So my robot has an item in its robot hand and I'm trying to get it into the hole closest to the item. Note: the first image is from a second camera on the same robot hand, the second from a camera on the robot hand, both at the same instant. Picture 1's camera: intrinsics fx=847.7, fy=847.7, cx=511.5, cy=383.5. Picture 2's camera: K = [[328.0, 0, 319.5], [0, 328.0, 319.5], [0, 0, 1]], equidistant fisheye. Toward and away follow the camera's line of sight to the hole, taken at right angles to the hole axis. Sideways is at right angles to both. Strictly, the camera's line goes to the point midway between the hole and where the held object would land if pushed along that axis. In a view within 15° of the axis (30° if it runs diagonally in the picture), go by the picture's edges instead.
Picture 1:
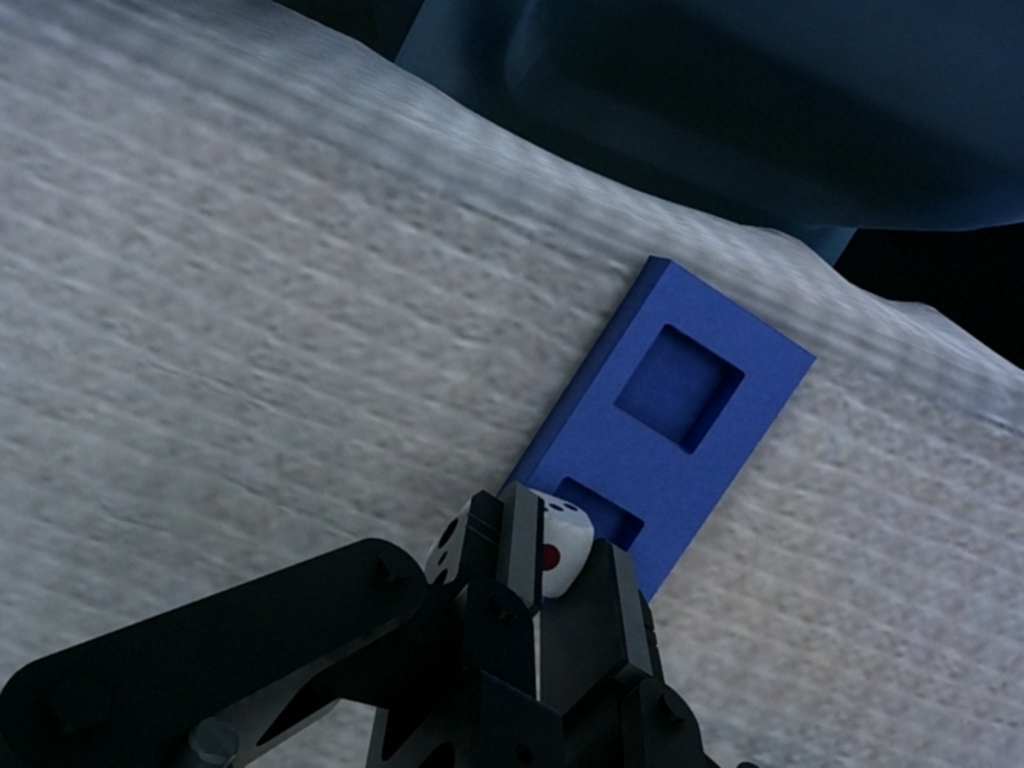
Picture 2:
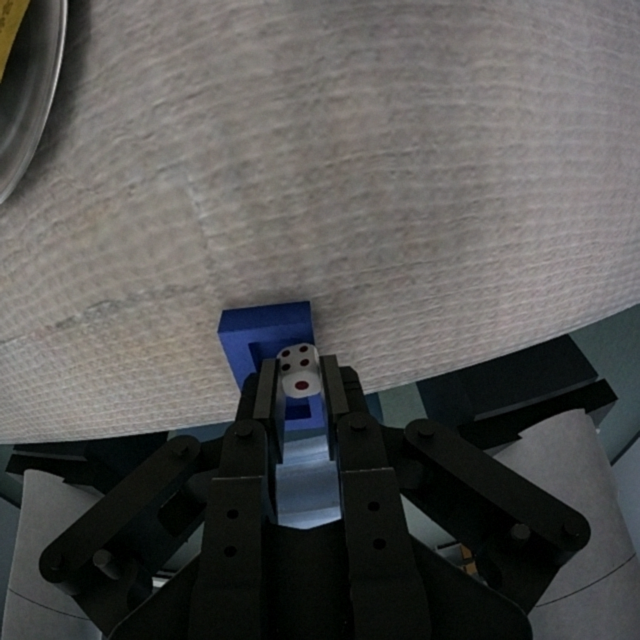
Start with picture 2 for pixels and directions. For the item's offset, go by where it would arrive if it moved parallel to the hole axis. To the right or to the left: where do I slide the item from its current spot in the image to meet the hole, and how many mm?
To the left, 10.3 mm
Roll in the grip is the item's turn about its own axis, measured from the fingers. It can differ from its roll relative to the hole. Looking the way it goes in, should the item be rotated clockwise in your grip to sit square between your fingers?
Yes
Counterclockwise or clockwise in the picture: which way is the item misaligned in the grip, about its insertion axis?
counterclockwise
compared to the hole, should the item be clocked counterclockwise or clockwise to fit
clockwise
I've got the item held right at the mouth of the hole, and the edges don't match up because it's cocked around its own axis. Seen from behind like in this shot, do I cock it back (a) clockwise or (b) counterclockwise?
a
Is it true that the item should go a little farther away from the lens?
Yes
